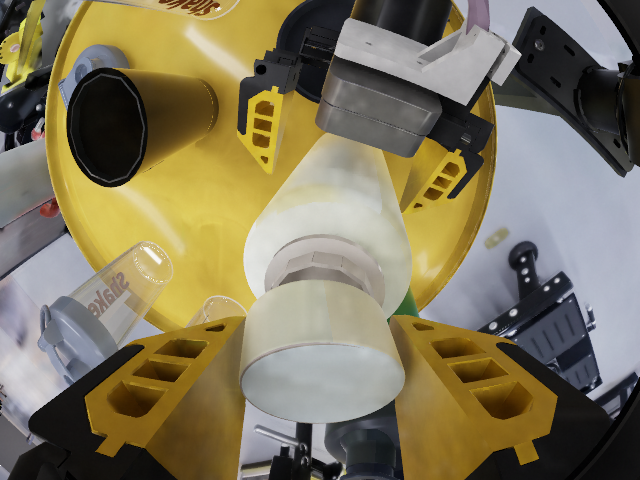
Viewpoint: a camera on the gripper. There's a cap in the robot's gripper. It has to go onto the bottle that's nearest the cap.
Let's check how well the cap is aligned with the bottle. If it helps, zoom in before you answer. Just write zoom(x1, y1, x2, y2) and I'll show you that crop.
zoom(210, 250, 430, 470)
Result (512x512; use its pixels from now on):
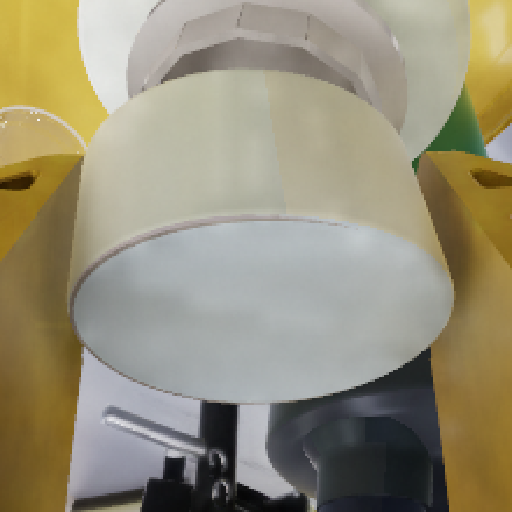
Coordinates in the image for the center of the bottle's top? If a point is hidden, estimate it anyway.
(255, 134)
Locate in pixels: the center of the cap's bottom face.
(245, 183)
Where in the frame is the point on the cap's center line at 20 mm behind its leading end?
(248, 308)
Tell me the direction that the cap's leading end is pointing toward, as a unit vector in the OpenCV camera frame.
[-0.03, -0.53, 0.85]
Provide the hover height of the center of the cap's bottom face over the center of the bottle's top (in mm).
11.0 mm
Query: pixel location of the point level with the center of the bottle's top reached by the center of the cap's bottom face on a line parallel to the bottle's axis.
(255, 132)
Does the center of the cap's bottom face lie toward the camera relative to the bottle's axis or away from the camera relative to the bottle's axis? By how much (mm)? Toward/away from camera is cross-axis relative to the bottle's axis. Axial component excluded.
toward, 0.3 mm
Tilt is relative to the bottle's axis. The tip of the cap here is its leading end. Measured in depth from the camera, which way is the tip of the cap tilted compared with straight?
Toward the camera
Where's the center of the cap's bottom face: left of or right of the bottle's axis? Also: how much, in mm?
right, 0.1 mm
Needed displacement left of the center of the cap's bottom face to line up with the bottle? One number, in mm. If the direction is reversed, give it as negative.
0.1
